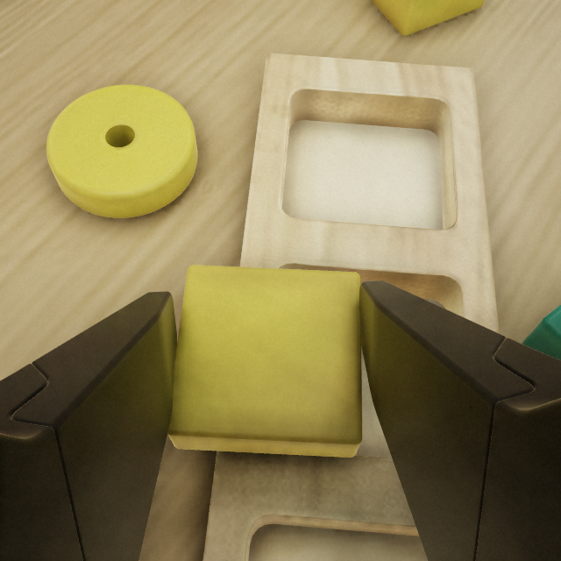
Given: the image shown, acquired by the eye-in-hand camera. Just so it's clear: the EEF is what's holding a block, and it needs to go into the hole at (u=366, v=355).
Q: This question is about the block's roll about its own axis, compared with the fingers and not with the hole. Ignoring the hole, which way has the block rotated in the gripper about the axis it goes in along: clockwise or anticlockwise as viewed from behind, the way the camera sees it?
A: clockwise

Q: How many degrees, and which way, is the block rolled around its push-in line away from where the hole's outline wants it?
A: 2° counterclockwise.

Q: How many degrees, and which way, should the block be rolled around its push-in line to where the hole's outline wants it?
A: 2° clockwise.

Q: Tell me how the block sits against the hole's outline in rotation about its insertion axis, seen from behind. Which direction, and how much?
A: Counterclockwise, 2 degrees

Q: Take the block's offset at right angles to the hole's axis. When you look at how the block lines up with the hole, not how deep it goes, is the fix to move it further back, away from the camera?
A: Yes

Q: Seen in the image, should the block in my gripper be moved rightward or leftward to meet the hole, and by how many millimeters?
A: Rightward, 18 mm
